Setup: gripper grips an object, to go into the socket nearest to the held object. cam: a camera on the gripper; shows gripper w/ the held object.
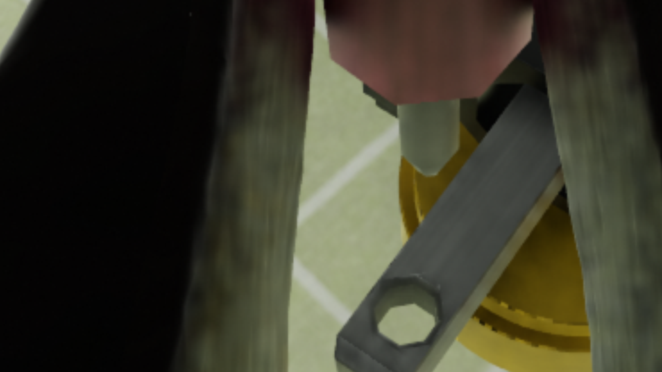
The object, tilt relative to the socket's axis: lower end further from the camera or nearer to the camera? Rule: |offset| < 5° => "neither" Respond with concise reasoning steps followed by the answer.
If it were straight, the object would be seen about 26° from end-on
It's seen about 26° from end-on
Its top leans 26 - 26 = 0°
Final answer: neither

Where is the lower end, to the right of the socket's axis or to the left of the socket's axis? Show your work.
Lower end at (429, 166), socket at (406, 311)
Gap along the axis ≈ 26.6 mm
Pushed straight in, it lands at (431, 280)
Its miss has a component of 26.6 px to the right
Scale that way ≈ 9.65 px/mm
Offset = 26.6 / 9.65 = 2.8 mm
Final answer: Right

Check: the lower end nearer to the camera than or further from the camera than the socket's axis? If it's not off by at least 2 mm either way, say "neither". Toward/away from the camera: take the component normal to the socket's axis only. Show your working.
Lower end at (429, 166), socket at (406, 311)
Gap along the axis ≈ 26.6 mm
Pushed straight in, it lands at (431, 280)
Its miss has a component of 30.1 px further from the camera
Scale that way ≈ 9.15 px/mm
Offset = 30.1 / 9.15 = 3.3 mm
Final answer: Further
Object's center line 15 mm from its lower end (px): (427, 85)
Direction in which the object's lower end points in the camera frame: [0.02, 0.54, 0.84]
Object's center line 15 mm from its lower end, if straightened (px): (427, 84)
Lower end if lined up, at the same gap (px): (399, 200)
